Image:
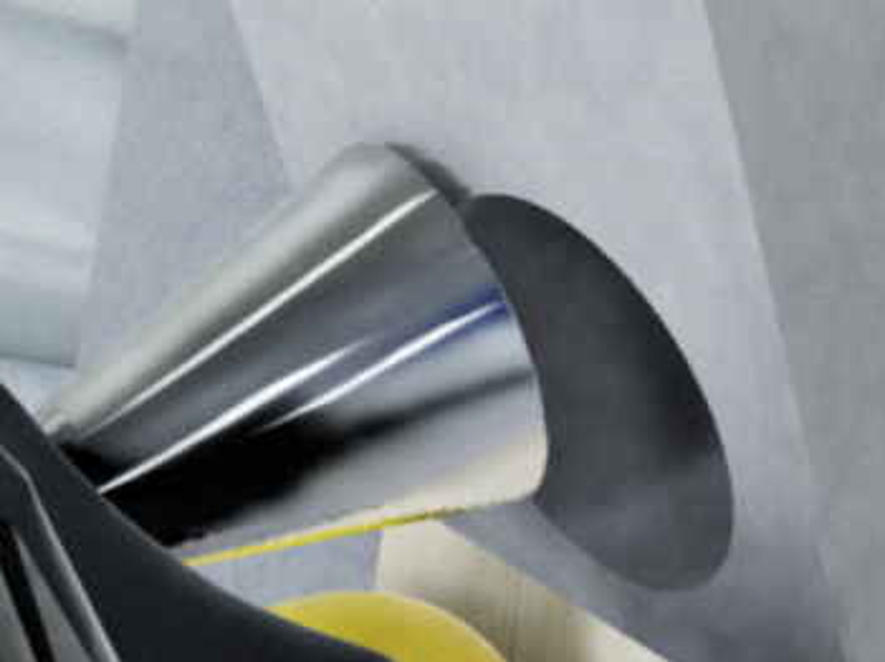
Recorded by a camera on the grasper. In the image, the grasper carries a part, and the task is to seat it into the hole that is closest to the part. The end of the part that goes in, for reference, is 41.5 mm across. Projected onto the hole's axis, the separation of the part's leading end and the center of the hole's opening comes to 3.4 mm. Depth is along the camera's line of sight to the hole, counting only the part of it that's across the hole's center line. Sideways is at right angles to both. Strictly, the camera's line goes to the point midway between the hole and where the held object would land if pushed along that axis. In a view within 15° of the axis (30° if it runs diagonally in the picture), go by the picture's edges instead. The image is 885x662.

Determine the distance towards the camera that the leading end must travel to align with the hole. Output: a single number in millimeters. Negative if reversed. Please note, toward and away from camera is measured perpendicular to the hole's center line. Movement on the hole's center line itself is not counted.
12.0
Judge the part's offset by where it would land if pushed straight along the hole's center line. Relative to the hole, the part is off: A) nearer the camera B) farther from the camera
B
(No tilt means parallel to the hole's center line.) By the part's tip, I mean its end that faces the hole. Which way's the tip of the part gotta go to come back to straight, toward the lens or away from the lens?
Away
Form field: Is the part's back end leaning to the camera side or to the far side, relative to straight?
The back end leans 4° to the far side.
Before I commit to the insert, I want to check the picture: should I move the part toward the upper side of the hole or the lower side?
Move it toward the lower side in the picture.
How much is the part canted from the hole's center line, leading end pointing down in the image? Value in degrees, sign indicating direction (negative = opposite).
2
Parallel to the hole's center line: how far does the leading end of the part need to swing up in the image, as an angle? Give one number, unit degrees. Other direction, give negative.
2
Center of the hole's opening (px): [565, 394]
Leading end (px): [429, 322]
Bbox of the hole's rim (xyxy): [433, 194, 733, 591]
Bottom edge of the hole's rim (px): [680, 592]
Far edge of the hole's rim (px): [482, 430]
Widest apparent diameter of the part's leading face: 393 px
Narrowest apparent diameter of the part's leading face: 142 px
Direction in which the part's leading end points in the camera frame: [0.87, -0.38, 0.31]
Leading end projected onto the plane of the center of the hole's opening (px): [454, 309]
